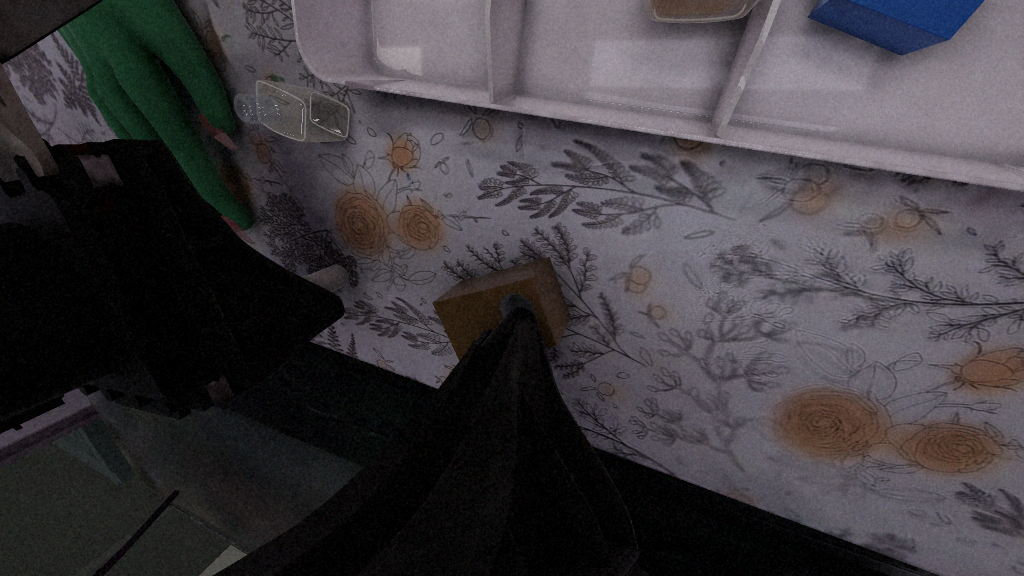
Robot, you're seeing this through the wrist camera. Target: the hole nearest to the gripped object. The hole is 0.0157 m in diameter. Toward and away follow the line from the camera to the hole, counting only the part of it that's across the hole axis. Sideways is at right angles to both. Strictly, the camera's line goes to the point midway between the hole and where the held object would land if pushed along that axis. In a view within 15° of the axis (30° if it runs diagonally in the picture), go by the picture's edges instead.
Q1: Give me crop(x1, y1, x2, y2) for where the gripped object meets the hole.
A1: crop(450, 270, 580, 400)
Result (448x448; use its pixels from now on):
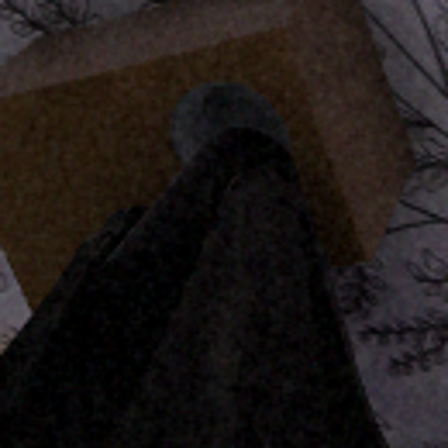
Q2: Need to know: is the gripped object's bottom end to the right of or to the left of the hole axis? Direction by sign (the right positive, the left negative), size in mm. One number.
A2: 5
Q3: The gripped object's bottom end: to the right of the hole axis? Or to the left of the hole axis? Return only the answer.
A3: right
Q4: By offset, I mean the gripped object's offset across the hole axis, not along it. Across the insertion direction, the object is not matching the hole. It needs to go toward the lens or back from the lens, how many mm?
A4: Toward the lens, 3 mm.
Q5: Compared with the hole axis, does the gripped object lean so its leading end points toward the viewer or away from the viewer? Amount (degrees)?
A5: away, 5.8°
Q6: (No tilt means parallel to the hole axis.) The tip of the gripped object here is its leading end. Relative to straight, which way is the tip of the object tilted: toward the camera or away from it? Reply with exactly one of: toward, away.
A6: away
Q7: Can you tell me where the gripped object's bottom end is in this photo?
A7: x=245, y=180
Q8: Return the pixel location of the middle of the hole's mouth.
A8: x=229, y=140
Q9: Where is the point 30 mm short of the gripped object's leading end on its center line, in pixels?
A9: x=171, y=289
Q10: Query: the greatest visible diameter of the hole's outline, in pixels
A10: 119 px
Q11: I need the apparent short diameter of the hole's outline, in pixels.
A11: 98 px
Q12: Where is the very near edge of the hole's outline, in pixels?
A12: x=259, y=99
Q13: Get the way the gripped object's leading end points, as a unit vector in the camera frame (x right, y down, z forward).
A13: [0.30, -0.31, 0.90]
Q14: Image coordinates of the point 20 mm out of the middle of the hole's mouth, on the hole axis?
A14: x=171, y=214
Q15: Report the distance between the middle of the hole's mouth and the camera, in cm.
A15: 15.5 cm
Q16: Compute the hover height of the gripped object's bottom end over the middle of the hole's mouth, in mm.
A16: 1 mm
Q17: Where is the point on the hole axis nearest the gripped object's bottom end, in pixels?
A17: x=227, y=143
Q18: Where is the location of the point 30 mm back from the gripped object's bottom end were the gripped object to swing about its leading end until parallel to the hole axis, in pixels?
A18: x=157, y=306
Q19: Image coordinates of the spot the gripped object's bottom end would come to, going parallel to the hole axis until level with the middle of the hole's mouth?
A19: x=247, y=177
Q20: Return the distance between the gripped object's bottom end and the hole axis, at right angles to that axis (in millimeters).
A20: 6 mm
